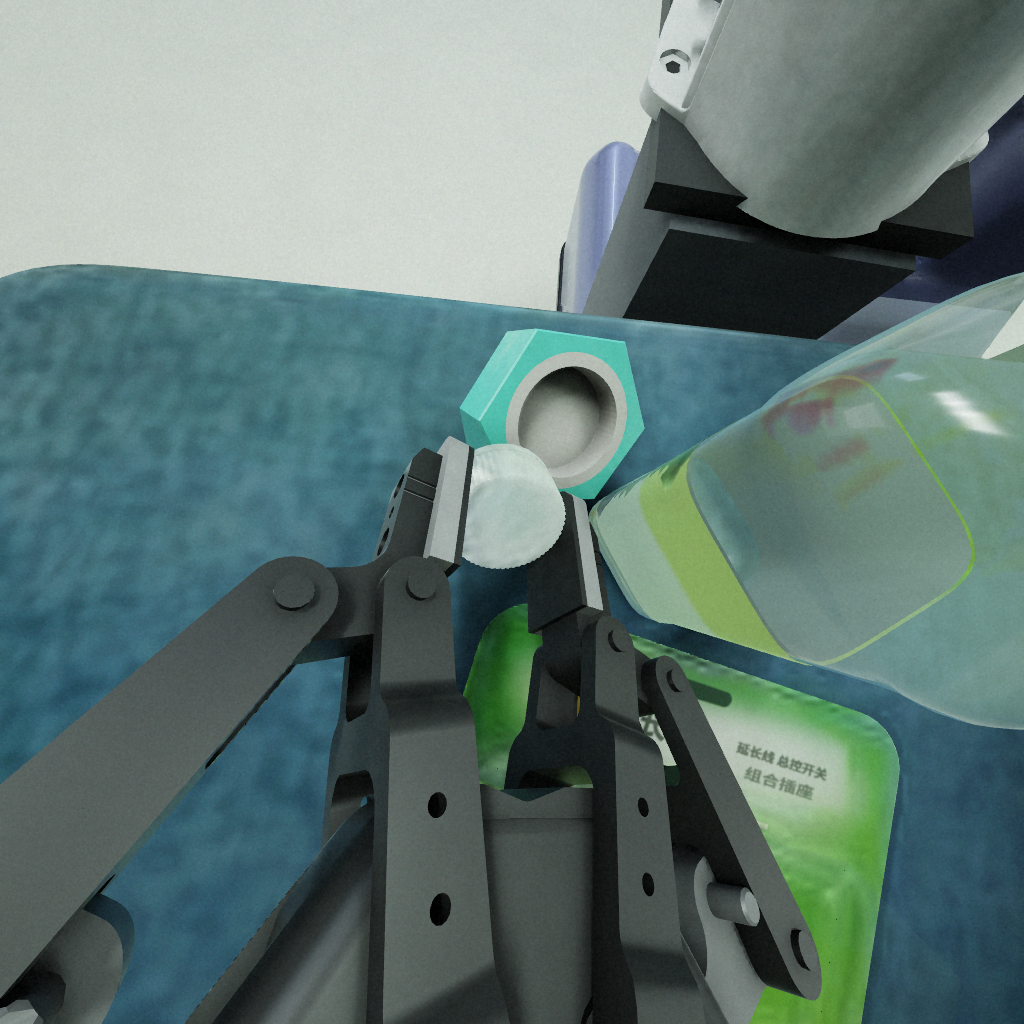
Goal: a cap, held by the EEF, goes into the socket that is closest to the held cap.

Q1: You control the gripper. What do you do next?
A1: Swing the cap's rear end 9° right and 11° up in the image, pivoting on its leading end. Shift the cap 25 mm right and 17 mm up in the image. Then push it straight in.
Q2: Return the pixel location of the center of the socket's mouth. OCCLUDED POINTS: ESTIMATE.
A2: (569, 425)
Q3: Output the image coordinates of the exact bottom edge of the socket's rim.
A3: (566, 477)
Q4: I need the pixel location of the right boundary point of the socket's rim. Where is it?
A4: (616, 421)
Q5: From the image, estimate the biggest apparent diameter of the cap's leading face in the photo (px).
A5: 106 px
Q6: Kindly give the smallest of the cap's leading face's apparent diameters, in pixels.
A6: 89 px
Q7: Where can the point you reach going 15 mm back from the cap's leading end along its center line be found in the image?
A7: (506, 521)
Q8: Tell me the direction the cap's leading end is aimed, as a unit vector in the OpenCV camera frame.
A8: [-0.17, -0.58, 0.80]
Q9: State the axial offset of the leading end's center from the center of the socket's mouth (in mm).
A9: 5 mm
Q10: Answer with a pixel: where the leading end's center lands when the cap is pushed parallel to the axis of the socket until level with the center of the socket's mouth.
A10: (493, 486)
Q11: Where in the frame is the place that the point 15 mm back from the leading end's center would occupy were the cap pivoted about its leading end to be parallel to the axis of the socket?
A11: (516, 511)
